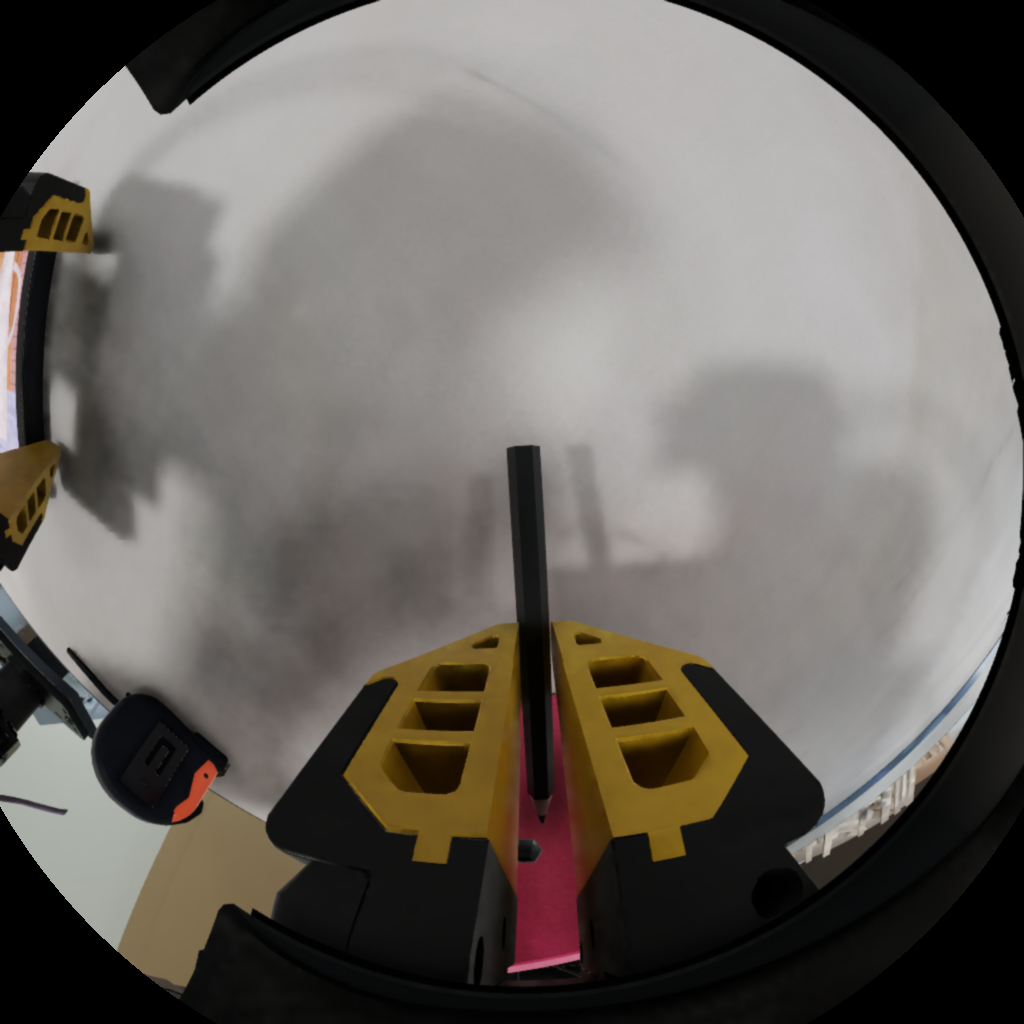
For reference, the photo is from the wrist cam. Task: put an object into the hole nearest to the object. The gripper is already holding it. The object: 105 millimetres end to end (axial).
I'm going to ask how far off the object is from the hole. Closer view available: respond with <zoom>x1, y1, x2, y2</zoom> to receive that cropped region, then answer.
<zoom>460, 750, 600, 890</zoom>
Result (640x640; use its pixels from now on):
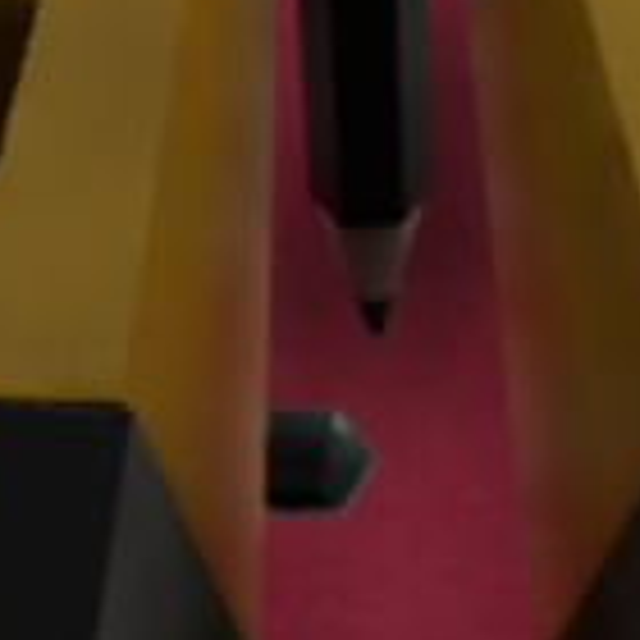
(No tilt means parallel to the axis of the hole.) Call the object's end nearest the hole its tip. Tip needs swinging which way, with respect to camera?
Away from the camera.
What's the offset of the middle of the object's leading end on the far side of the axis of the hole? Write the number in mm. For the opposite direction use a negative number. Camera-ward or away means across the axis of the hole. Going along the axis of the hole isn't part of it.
+7.1
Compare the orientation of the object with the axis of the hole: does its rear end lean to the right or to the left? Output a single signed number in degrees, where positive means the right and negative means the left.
-8
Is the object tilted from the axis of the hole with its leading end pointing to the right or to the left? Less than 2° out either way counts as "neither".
right
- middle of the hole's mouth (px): (304, 459)
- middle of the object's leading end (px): (375, 329)
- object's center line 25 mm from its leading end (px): (364, 49)
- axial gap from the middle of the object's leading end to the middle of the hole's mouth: 8.7 mm
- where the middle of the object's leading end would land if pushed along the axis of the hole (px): (365, 377)
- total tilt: 20°
